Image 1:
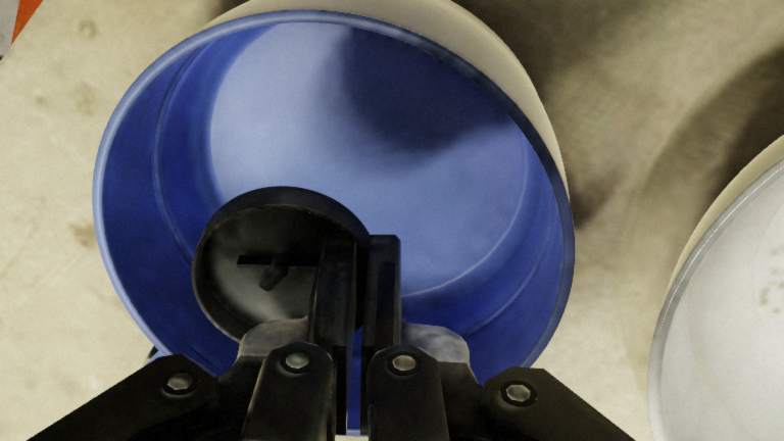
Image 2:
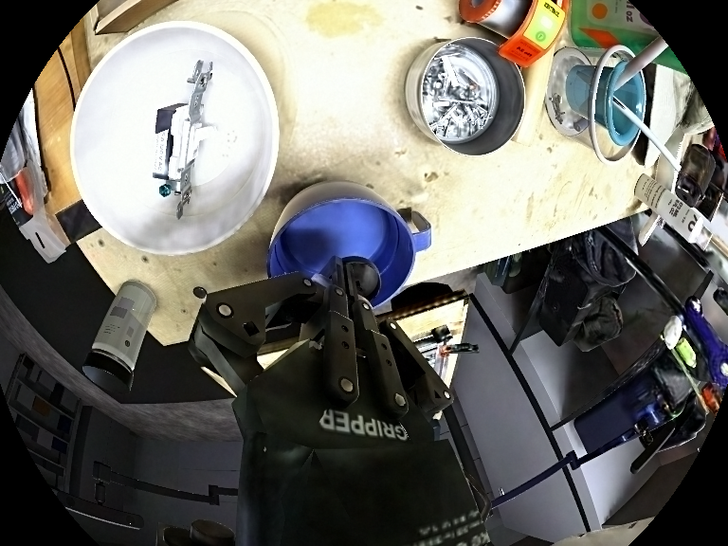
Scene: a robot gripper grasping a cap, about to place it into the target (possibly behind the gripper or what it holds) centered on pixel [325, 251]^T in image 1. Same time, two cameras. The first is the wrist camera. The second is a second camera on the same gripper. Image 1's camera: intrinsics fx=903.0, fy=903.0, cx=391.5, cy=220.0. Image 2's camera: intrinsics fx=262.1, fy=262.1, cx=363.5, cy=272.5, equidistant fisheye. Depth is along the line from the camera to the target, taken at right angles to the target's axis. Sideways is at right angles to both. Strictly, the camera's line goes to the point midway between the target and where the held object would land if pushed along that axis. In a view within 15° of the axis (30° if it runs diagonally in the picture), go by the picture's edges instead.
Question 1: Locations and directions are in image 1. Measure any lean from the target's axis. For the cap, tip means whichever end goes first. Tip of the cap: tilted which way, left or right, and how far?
8° to the left
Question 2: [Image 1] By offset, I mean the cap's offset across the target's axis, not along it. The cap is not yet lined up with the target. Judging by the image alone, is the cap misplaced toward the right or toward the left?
Toward the left
